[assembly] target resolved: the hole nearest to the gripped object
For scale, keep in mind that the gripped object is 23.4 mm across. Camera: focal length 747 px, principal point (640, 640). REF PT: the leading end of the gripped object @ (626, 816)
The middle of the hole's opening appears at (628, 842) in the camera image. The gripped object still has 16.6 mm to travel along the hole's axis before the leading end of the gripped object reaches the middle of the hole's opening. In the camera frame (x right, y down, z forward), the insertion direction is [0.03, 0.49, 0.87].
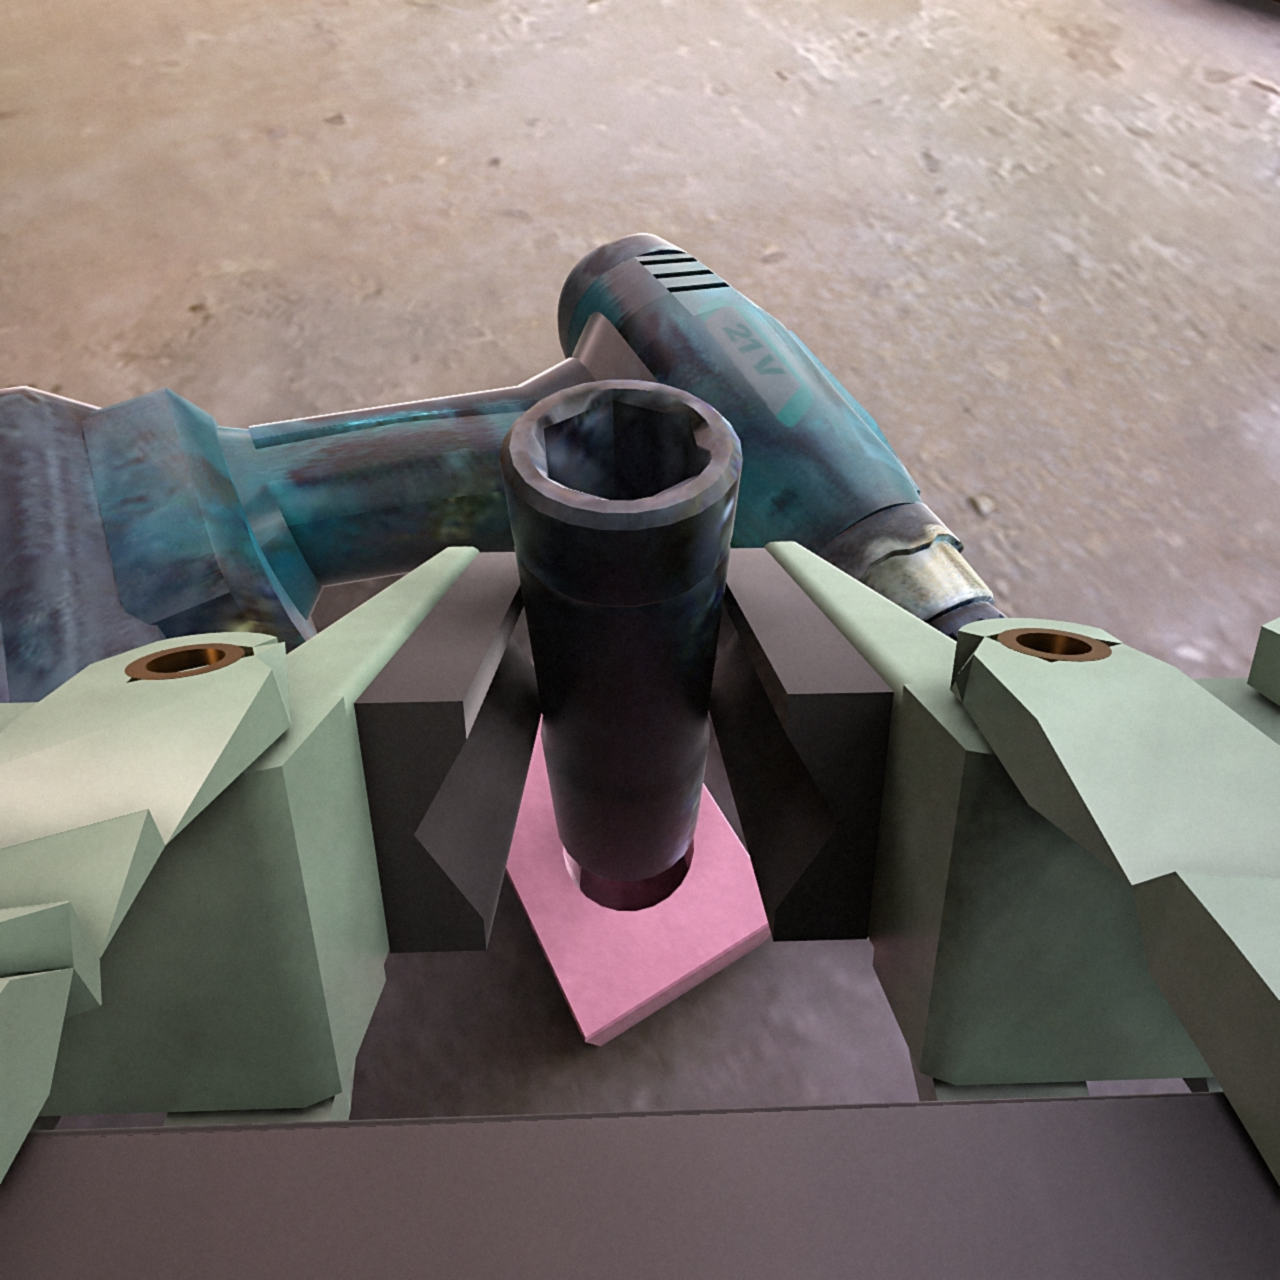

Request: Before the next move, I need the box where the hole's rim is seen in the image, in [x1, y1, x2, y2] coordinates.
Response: [562, 779, 693, 911]
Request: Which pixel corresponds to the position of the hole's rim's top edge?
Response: (628, 779)
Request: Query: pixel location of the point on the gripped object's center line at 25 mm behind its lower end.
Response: (625, 736)
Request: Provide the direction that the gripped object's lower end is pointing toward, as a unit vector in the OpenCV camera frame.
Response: [-0.01, 0.64, 0.77]
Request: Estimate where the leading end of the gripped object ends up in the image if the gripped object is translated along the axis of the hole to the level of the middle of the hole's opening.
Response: (630, 842)
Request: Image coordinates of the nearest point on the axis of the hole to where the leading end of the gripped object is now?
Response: (624, 817)
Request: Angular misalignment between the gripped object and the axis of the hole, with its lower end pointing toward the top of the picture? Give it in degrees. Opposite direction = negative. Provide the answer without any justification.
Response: -10
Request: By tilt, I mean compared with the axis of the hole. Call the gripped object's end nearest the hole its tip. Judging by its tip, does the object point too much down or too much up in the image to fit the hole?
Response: down
